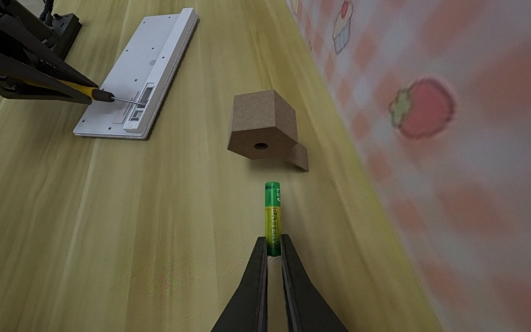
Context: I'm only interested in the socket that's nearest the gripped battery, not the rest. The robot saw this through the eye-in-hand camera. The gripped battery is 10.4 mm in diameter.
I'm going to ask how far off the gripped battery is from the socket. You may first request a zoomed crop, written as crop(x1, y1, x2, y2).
crop(200, 120, 350, 270)
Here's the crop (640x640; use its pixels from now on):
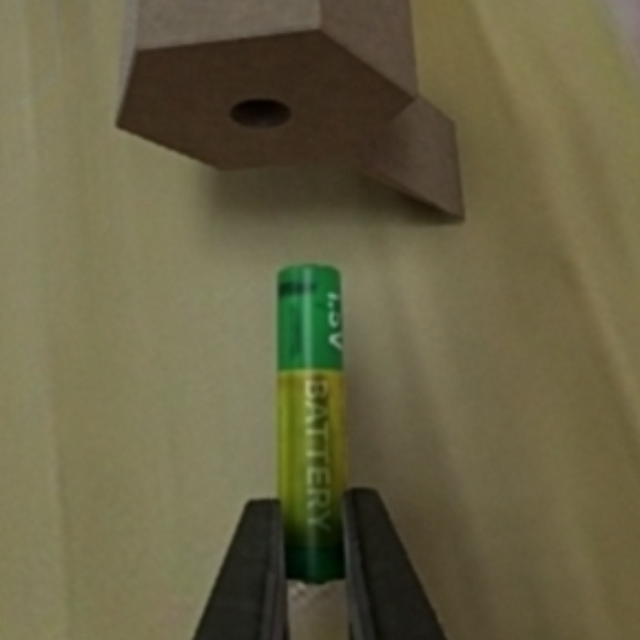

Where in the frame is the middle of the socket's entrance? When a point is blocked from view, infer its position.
[260, 114]

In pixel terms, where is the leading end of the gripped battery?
[308, 270]

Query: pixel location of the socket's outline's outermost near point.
[259, 98]

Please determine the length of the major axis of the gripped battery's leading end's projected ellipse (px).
64 px

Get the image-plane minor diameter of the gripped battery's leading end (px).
15 px

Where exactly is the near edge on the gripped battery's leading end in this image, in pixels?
[309, 262]

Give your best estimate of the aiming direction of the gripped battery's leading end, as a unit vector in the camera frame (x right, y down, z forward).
[0.00, -0.94, 0.34]

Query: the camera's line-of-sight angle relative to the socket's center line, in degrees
62 degrees

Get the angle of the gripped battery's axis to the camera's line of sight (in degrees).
76 degrees

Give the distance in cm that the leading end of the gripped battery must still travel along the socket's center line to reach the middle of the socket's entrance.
3.0 cm

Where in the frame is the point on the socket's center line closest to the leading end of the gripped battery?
[260, 274]

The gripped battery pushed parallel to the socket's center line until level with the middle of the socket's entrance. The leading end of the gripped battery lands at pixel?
[304, 107]

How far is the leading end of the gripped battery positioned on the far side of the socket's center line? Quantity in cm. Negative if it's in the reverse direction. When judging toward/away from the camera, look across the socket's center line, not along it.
-0.2

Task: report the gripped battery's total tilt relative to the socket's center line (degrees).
1 degree
